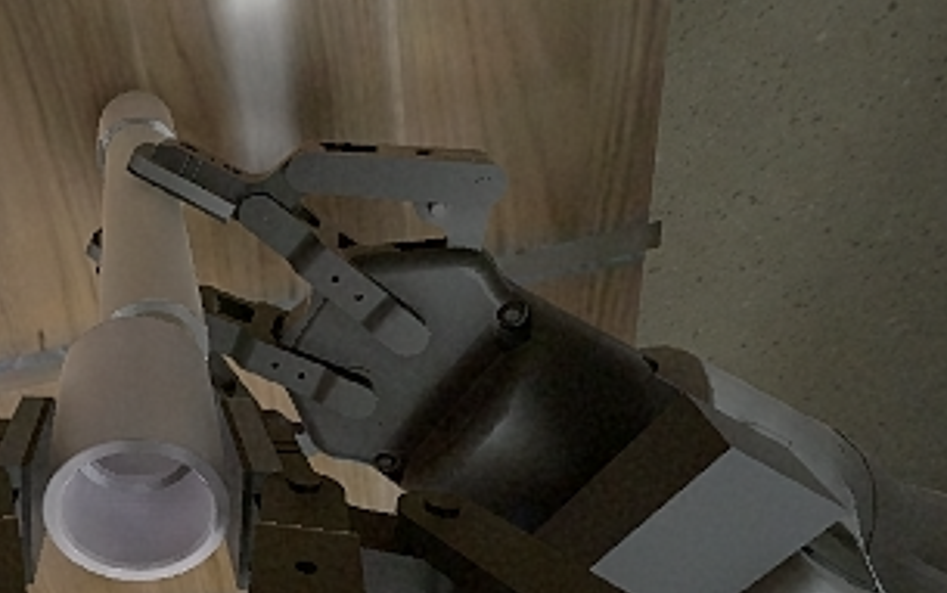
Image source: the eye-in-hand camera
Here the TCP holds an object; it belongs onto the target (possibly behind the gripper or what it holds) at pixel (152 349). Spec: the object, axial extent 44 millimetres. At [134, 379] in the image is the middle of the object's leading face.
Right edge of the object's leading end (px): [209, 376]
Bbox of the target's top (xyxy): [97, 300, 208, 394]
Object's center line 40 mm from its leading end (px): [136, 500]
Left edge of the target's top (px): [96, 352]
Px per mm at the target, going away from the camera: 3.5
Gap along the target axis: 10 mm
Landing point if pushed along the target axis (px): [134, 355]
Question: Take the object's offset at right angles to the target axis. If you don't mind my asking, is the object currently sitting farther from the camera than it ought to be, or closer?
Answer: farther
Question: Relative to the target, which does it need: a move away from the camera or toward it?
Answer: toward
